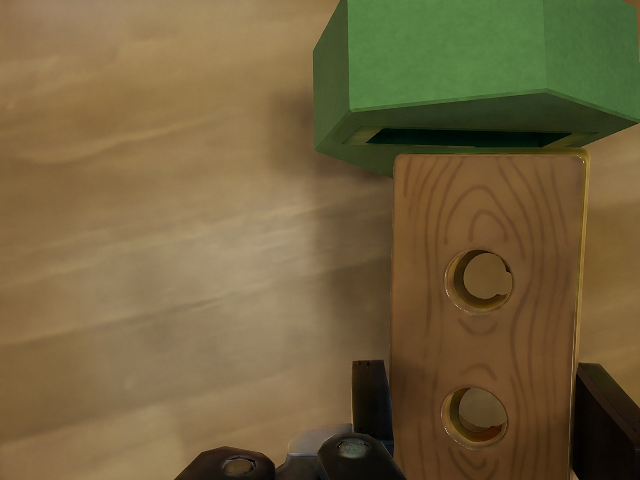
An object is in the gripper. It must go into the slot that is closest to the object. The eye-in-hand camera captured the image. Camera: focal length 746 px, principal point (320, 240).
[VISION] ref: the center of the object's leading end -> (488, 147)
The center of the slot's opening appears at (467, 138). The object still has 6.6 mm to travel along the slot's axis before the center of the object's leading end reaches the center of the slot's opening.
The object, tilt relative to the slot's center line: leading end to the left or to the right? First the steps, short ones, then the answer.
Leading end at (488, 147)
50 mm back along its center line: (482, 373)
If it were straight, that would be at (497, 383)
The difference has a component of 15.2 px to the left
At about 4.75 px/mm, that's 15.2 / 4.75 = 3.2 mm
Its back end leans asin(3.2 / 50) = 4° that way, so its leading end points to the right
So: Right

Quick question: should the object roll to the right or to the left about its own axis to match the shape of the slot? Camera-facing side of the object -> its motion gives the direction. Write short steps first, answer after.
Across its leading end, its midline runs from (400, 146) to (587, 147)
Matched to the slot, that would run from (399, 147) to (574, 147)
So it's rolled about 36° to the left
So: Right

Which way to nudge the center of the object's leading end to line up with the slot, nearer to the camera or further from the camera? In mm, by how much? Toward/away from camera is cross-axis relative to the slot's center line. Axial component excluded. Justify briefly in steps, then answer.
Leading end at (488, 147), slot at (467, 138)
Gap along the axis ≈ 6.6 mm
Pushed straight in, it lands at (487, 117)
Its miss has a component of 19.7 px nearer to the camera
Scale that way ≈ 1.03 px/mm
Offset = 19.7 / 1.03 = 19.1 mm
So: Further, 19.1 mm

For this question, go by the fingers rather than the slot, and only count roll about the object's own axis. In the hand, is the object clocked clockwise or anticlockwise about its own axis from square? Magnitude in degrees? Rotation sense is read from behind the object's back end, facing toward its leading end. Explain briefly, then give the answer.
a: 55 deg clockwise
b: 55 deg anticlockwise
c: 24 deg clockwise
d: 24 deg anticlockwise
Across its leading end, its midline runs from (400, 146) to (587, 147)
Square in the fingers, that would run from (395, 147) to (582, 147)
So it's rolled about 24° anticlockwise
So: d

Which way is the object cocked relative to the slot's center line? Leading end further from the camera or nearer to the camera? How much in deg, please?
Nearer, 12 deg

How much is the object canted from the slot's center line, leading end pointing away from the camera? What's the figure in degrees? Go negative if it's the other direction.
-12

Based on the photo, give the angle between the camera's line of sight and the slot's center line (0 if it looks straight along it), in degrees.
77 deg

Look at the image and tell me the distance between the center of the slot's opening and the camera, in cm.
18.5 cm
